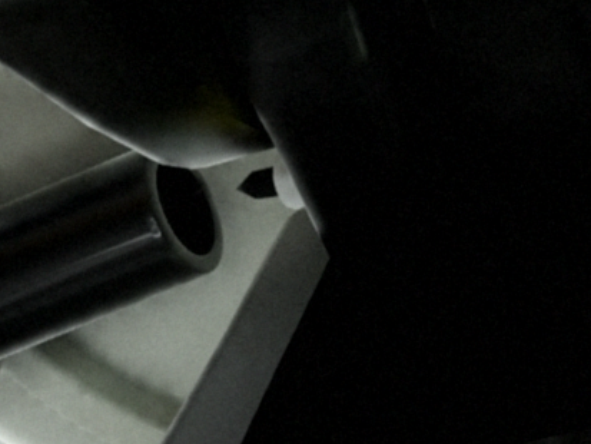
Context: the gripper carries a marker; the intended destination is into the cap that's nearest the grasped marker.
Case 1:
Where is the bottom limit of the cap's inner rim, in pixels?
(206, 255)

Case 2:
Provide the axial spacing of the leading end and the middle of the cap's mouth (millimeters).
4.6 mm

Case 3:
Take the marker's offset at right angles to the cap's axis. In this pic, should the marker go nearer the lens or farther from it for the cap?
Farther

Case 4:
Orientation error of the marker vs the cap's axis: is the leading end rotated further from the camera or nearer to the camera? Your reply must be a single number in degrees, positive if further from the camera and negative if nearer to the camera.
+6

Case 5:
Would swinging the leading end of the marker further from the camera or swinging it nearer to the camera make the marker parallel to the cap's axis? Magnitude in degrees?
Nearer, 6°

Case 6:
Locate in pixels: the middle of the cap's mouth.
(186, 206)

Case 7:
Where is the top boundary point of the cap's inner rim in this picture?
(165, 157)

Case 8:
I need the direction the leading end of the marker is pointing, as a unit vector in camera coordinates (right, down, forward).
[-0.95, 0.19, 0.24]

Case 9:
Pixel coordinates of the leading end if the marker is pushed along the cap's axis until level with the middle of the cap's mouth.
(176, 213)

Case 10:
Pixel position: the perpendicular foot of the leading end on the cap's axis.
(244, 182)

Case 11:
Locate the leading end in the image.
(235, 189)
